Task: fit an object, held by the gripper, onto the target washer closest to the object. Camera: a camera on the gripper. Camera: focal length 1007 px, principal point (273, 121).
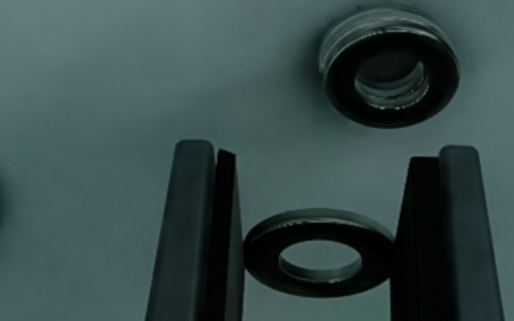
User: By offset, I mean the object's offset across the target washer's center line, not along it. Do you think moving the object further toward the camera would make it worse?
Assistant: No
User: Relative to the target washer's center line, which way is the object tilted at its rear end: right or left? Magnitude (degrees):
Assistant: left, 1 degree
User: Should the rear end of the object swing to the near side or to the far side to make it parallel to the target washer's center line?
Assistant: near side
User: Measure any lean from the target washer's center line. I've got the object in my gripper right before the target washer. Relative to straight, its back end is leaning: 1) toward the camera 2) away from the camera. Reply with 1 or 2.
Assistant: 2
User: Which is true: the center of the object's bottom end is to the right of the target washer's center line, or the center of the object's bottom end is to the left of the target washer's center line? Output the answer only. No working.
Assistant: left
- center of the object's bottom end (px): (320, 248)
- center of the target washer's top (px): (391, 81)
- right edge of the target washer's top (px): (460, 78)
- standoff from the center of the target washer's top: 27.7 mm
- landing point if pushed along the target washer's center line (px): (319, 102)
